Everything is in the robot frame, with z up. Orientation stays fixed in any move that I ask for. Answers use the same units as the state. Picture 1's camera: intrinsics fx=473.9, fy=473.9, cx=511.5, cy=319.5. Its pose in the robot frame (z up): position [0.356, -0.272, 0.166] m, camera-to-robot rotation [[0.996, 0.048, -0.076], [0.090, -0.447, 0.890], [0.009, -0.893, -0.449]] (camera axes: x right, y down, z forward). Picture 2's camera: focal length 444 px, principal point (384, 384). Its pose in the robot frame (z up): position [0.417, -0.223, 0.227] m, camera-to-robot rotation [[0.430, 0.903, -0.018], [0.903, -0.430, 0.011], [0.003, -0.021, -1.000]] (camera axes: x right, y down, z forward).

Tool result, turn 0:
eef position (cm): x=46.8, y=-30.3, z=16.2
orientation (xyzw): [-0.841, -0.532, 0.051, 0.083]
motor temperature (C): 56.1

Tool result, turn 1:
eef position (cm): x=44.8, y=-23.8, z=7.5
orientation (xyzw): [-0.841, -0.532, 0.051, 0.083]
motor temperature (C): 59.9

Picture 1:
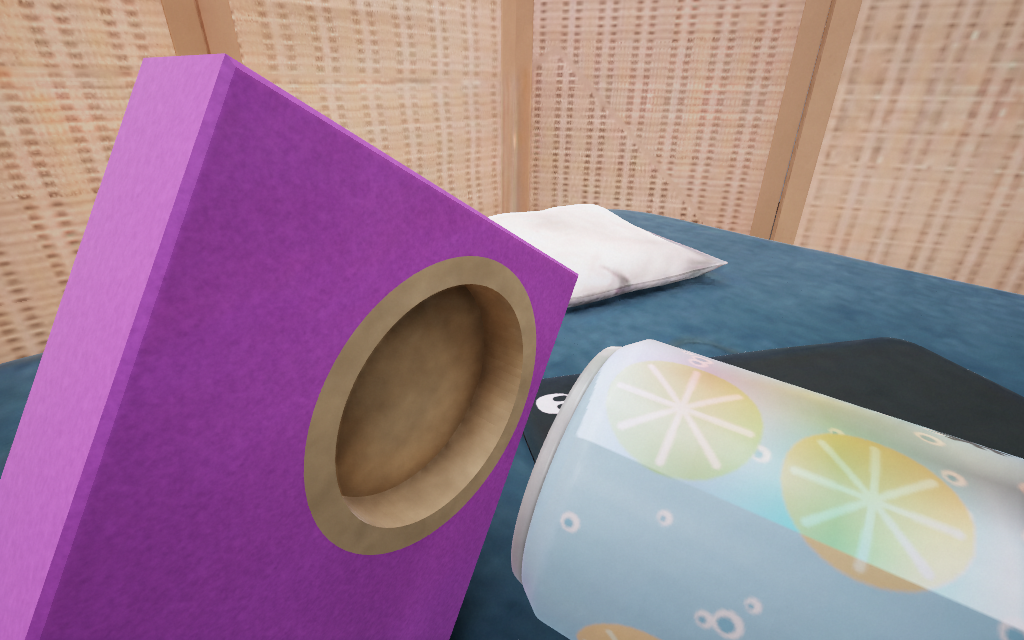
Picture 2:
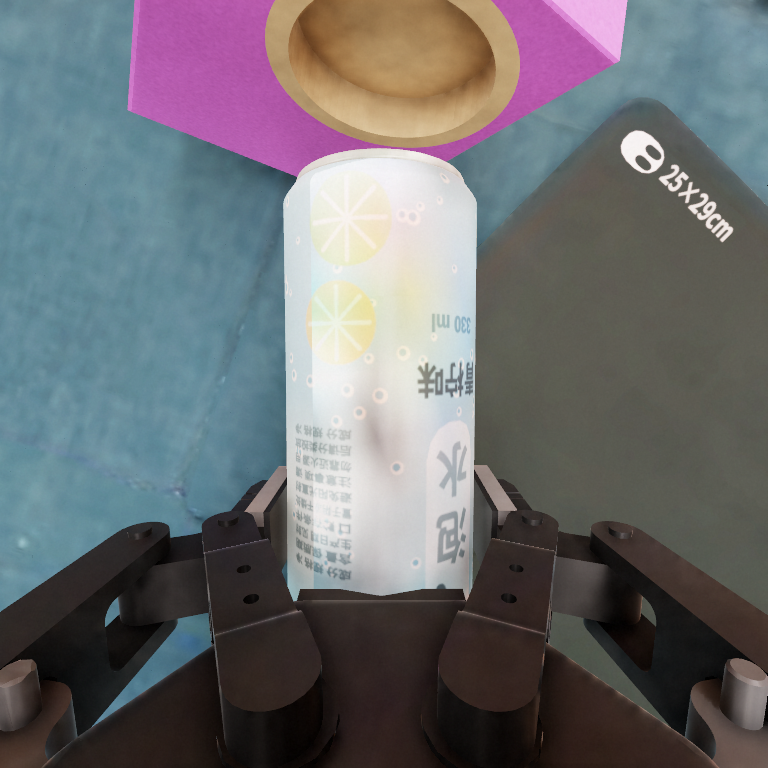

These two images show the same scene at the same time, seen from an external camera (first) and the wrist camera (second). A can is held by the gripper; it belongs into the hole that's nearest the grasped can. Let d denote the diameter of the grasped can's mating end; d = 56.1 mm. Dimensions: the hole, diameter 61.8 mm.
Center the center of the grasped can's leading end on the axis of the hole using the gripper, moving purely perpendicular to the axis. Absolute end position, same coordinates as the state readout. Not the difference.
x=44.7, y=-23.9, z=7.2
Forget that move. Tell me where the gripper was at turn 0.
x=46.8, y=-30.3, z=16.2
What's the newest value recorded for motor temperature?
59.9 C
